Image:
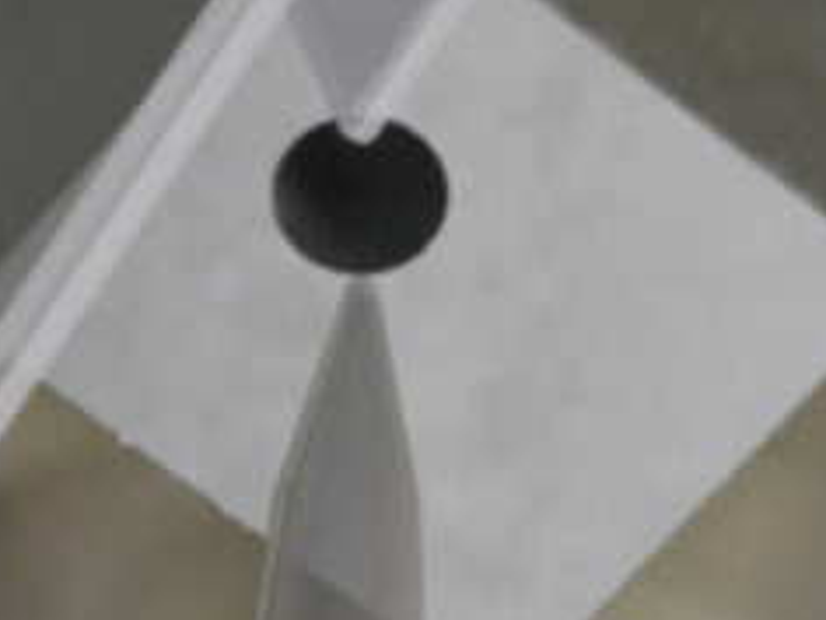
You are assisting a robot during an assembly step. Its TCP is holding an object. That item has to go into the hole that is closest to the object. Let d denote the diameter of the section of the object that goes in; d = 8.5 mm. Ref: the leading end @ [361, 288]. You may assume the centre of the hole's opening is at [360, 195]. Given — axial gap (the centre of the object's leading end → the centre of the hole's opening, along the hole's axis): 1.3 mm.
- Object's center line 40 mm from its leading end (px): [344, 540]
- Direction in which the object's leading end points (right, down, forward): [0.04, -0.23, 0.97]
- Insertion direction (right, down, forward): [0.00, -0.36, 0.93]
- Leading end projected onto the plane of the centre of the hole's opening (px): [361, 279]
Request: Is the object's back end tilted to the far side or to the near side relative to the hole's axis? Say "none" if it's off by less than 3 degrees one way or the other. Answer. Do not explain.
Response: Near side
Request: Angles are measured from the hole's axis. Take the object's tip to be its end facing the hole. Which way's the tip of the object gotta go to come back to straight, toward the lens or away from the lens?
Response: Toward
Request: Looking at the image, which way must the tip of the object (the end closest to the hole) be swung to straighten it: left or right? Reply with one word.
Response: left
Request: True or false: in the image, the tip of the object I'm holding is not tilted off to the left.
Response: True
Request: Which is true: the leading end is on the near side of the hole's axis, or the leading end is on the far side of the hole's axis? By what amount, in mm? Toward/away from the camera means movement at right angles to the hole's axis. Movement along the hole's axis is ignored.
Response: Far side, 6 mm
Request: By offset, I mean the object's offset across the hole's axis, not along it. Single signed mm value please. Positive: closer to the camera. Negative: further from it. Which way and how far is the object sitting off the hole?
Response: -6
